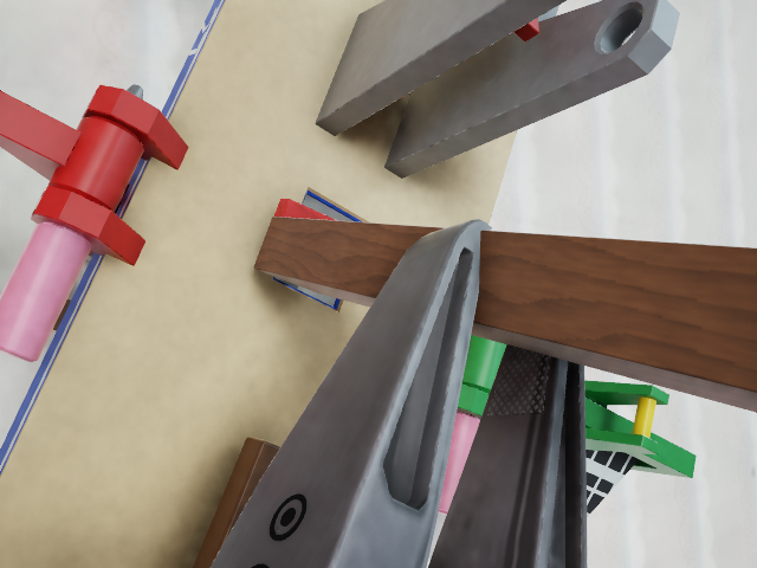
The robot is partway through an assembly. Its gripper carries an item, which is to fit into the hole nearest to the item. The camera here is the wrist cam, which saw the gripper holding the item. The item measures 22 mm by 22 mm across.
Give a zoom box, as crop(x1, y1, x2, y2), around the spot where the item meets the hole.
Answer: crop(120, 120, 420, 420)
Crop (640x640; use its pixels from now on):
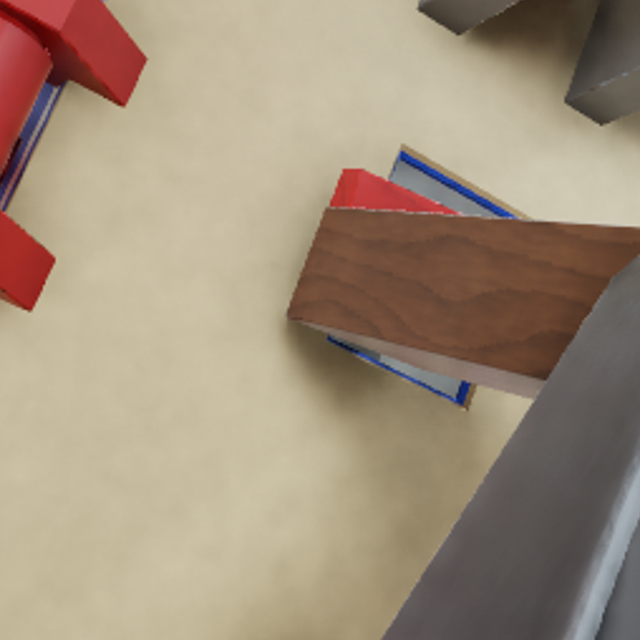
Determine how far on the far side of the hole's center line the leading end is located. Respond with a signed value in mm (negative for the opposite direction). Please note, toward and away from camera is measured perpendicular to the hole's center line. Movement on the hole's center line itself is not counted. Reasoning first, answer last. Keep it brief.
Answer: Leading end at (377, 267), hole at (434, 278)
Gap along the axis ≈ 6.1 mm
Pushed straight in, it lands at (358, 273)
Its miss has a component of 71.7 px towards the camera
Scale that way ≈ 6.14 px/mm
Offset = 71.7 / 6.14 = 11.7 mm
=> -11.7
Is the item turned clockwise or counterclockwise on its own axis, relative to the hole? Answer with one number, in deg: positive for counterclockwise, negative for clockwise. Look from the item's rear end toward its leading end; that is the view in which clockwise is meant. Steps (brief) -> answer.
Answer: Across its leading end, its midline runs from (350, 341) to (404, 195)
Matched to the hole, that would run from (344, 338) to (410, 198)
So it's rolled about 5° counterclockwise
=> 5
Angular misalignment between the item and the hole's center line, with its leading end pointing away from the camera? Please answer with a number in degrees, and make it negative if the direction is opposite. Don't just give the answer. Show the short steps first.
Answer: Leading end at (377, 267)
50 mm back along its center line: (558, 294)
If it were straight, that would be at (575, 209)
The difference has a component of 34.2 px towards the camera
At about 7.43 px/mm, that's 34.2 / 7.43 = 4.6 mm
Its rear end leans asin(4.6 / 50) = 5° that way, so its leading end points away from the camera
=> 5
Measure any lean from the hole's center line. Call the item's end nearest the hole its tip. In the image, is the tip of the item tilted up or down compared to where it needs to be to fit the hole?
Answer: up
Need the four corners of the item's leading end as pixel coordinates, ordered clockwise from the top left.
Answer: (337, 164), (468, 223), (416, 366), (281, 314)
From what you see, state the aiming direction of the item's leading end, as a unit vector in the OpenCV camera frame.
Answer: [-0.50, -0.10, 0.86]
